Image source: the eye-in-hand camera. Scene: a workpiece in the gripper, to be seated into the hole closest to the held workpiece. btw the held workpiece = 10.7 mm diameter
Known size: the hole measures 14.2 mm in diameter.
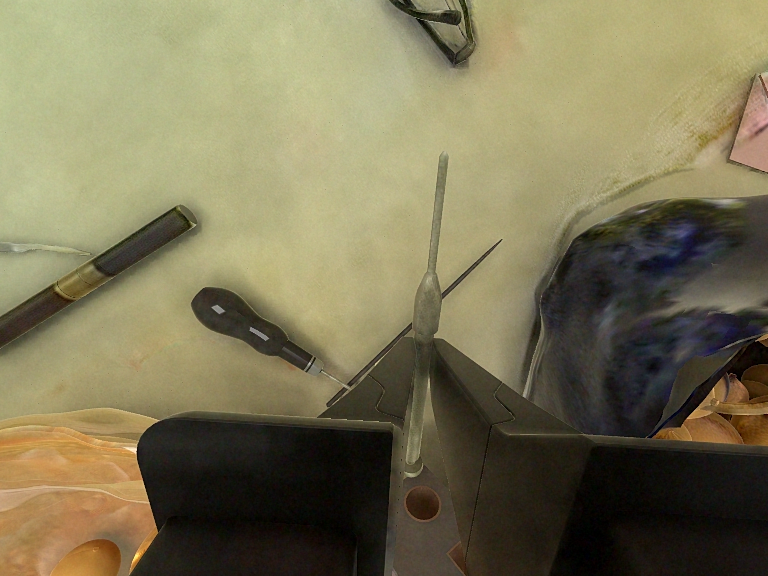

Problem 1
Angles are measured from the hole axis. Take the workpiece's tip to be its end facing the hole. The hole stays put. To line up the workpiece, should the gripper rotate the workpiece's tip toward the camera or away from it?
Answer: Rotate the tip 7° toward the camera.

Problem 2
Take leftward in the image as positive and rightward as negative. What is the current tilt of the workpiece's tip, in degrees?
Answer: 5°

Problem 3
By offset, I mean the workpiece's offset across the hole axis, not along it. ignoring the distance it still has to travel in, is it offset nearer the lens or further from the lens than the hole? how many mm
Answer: further from the lens, 2.1 mm

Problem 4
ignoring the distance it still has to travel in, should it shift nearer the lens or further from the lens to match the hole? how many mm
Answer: nearer the lens, 2.1 mm

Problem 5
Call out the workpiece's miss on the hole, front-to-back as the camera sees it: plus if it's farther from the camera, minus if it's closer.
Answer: +2.1 mm

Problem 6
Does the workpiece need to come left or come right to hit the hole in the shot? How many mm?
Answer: Right, 5.5 mm

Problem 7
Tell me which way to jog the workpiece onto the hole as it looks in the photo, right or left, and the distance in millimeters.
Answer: Right, 5.5 millimeters

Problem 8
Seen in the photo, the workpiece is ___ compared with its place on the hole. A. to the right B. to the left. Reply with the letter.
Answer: B
